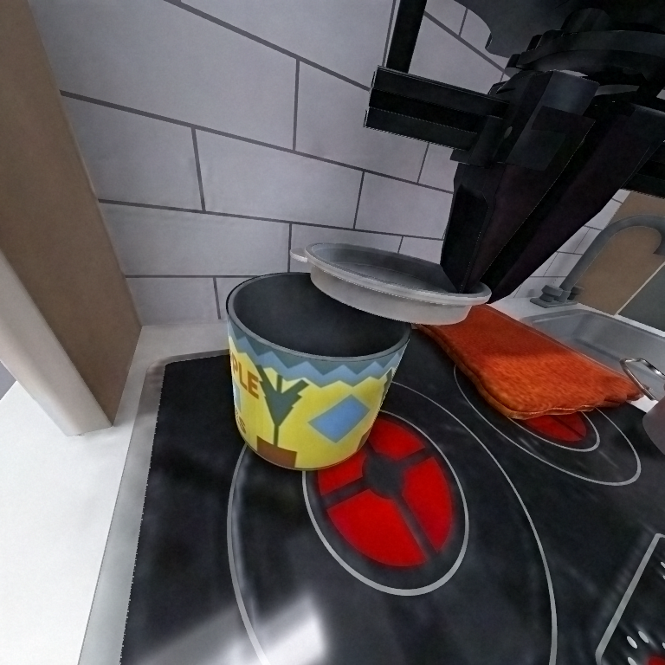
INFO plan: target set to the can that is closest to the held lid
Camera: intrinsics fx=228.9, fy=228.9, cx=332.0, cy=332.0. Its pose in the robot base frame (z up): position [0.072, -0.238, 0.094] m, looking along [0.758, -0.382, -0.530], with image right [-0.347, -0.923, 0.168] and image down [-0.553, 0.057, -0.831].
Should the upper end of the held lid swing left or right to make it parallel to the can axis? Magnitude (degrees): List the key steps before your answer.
Leading end at (385, 289)
10 mm back along its center line: (393, 262)
If it were straight, that would be at (393, 263)
The difference has a component of 0.1 px right
At about 2.8 px/mm, that's 0.1 / 2.8 = 0.0 mm
Its upper end leans asin(0.0 / 10) = 0° that way
So: 0°

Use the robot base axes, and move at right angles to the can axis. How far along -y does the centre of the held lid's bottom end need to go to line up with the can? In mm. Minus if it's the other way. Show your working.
Move right ≈ -21.0 mm, along [-0.51, -0.86, 0.00]
Move farther from the camera ≈ -12.6 mm, along [0.86, -0.51, 0.00]
y: -21.0 × -0.86 + -12.6 × -0.51 = 24.5 mm
So: -24.5

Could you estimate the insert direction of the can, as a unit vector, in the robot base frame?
[0.00, 0.00, -1.00]

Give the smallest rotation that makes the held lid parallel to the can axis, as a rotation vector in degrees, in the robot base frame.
[-2, -3, 0]

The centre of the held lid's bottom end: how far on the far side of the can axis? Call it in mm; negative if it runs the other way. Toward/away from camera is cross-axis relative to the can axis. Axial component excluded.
12.6

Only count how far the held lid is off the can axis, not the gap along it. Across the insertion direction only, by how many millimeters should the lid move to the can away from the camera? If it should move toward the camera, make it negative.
-12.6 mm

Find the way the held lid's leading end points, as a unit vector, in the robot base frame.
[-0.05, 0.04, -1.00]

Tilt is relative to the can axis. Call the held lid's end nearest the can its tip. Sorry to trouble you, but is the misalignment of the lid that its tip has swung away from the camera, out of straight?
No
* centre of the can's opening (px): (323, 303)
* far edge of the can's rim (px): (336, 278)
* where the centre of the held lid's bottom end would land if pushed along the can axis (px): (381, 303)
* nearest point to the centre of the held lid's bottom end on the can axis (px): (325, 287)
